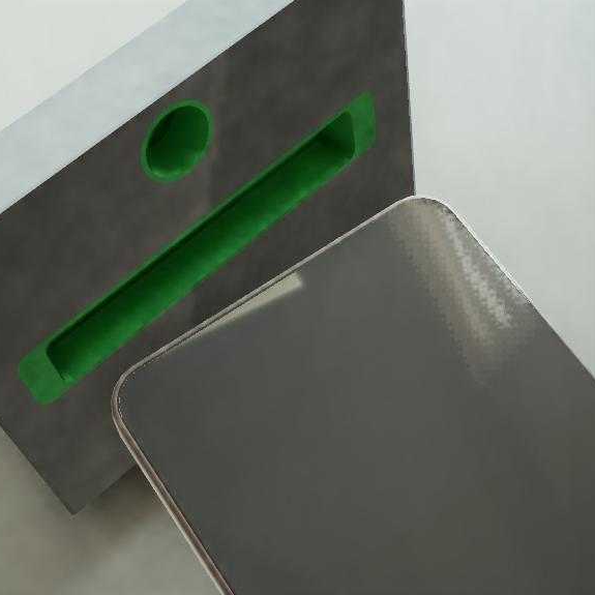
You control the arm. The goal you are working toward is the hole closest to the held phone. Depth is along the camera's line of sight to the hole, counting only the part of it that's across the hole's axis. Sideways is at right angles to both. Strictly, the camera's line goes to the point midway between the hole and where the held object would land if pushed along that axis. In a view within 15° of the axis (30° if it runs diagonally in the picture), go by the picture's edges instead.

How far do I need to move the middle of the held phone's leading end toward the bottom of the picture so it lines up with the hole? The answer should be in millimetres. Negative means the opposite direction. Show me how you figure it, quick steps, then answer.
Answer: Leading end at (267,287), hole at (211,243)
Gap along the axis ≈ 18.4 mm
Pushed straight in, it lands at (212,243)
Its miss has a component of 0.7 px toward the top of the picture
Scale that way ≈ 4.57 px/mm
Offset = 0.7 / 4.57 = 0.2 mm
Answer: 0.2

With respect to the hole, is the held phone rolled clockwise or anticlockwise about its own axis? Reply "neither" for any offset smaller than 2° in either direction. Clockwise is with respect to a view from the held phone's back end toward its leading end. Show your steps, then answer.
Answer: Across its leading end, its midline runs from (113,384) to (410,198)
Matched to the hole, that would run from (113,385) to (411,197)
So it's rolled about 1° clockwise
Answer: neither

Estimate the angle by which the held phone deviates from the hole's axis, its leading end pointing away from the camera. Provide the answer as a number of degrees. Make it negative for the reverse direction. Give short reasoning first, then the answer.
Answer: If it were straight, the held phone would be seen about 58° from end-on
It's seen about 75° from end-on
Its back end leans 75 - 58 = 17° further from the camera, so its leading end points nearer to the camera
Answer: -17

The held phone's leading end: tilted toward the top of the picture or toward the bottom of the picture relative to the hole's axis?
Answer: Up

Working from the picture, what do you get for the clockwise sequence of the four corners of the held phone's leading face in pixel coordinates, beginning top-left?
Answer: (110,376), (416,185), (405,210), (115,392)

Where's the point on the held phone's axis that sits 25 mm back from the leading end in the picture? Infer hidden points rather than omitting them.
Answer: (339,384)

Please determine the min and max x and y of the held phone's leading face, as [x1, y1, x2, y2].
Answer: [110, 185, 416, 392]

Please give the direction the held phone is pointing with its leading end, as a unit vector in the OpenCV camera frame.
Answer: [-0.55, -0.78, 0.30]

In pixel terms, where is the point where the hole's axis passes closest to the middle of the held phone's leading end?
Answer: (266,288)
